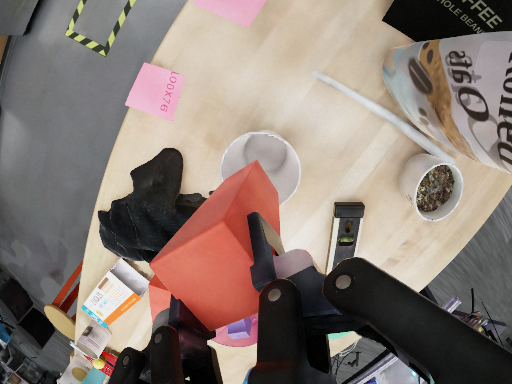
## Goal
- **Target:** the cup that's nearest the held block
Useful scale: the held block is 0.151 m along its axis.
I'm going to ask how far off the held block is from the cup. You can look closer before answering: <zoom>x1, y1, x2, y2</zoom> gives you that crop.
<zoom>130, 70, 370, 310</zoom>
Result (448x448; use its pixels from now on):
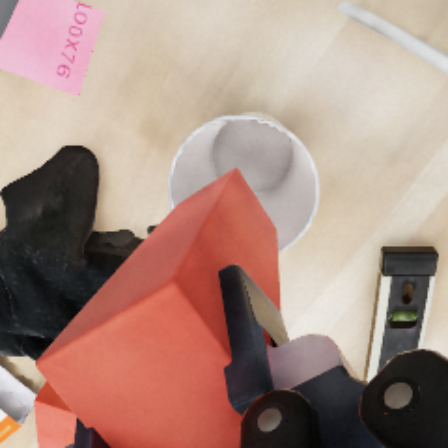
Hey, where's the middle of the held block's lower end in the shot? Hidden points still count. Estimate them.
[226, 217]
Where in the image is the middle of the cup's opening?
[241, 192]
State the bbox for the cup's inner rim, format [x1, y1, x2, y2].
[171, 120, 314, 258]
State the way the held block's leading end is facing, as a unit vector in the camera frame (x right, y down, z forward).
[0.07, -0.25, 0.97]
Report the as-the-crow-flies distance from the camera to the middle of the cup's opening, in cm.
24.0 cm
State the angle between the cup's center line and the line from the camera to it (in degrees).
19
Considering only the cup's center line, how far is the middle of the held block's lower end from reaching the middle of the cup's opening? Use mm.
Can't tell exactly from this far: probably 0 to 24 mm. A closer look would settle it.
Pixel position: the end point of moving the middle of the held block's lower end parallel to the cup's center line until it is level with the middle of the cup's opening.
[230, 206]
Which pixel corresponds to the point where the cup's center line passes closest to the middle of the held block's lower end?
[239, 202]
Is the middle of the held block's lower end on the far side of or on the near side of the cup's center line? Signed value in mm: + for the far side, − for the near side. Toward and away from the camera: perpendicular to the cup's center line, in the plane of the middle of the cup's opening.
+9.2
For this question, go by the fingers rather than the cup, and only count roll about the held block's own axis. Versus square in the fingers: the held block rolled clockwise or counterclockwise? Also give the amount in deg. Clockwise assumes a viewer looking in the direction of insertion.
1° counterclockwise
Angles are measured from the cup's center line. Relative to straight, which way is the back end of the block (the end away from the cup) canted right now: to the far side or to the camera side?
Camera side
